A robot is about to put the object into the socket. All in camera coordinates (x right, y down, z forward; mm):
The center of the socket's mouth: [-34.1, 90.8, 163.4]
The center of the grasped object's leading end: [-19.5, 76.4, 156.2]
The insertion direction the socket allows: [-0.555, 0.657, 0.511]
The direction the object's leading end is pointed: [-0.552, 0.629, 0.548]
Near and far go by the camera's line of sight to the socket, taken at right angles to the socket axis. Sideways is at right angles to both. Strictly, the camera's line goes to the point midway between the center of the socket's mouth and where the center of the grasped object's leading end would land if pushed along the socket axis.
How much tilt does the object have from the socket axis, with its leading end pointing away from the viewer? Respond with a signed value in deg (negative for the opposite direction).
2
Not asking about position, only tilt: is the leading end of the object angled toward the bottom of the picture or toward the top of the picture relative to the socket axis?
Up
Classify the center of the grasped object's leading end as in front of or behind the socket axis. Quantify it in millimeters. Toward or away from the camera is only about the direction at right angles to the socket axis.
Behind, 4.6 mm
